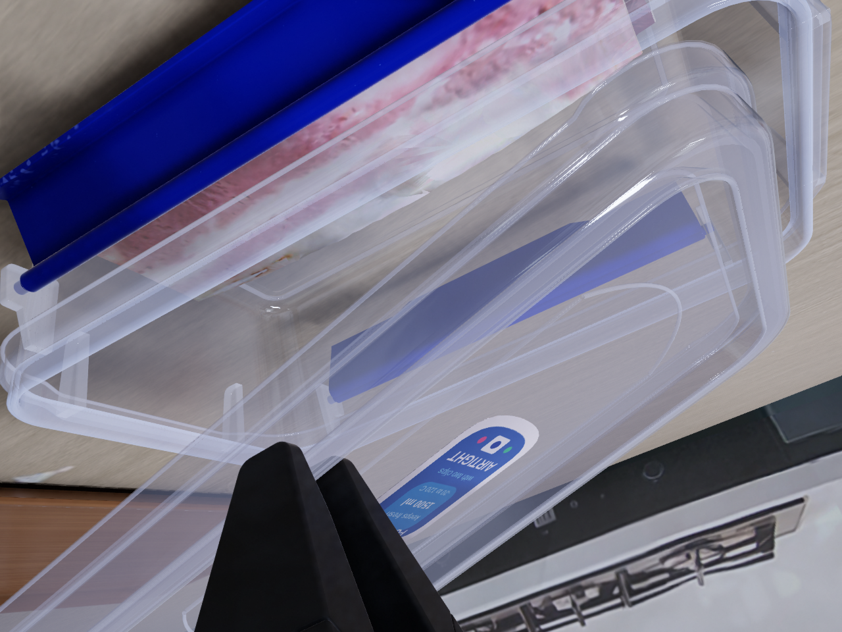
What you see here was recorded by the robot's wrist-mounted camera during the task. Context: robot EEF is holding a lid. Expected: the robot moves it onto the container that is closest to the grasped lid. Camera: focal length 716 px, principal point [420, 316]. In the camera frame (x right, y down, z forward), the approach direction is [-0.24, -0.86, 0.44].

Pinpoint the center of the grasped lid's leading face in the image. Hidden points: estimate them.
[419, 449]
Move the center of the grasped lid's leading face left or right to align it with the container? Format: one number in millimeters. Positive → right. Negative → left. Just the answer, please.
14.3
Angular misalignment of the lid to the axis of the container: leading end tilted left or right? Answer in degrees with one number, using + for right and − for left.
-15
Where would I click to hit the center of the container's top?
[439, 326]
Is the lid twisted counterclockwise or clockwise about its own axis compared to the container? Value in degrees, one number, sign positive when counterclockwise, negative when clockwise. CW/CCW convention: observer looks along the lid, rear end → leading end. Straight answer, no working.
0
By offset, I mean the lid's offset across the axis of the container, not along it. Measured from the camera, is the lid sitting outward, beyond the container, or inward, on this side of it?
Outward
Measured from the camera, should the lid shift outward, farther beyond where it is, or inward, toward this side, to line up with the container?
Inward
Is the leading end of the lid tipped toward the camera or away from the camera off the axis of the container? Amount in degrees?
6° away
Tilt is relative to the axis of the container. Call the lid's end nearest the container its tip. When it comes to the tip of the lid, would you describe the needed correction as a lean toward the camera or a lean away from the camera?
Toward
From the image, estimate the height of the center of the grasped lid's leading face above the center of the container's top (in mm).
30.4
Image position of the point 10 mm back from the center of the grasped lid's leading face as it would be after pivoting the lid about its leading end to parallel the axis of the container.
[428, 485]
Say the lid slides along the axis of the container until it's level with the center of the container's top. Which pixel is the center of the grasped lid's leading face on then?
[393, 348]
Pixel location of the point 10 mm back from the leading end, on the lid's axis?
[437, 480]
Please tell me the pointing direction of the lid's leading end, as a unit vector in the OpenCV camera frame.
[-0.47, -0.72, 0.51]
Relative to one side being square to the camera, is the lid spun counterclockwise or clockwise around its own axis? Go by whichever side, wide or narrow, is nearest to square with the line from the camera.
Counterclockwise
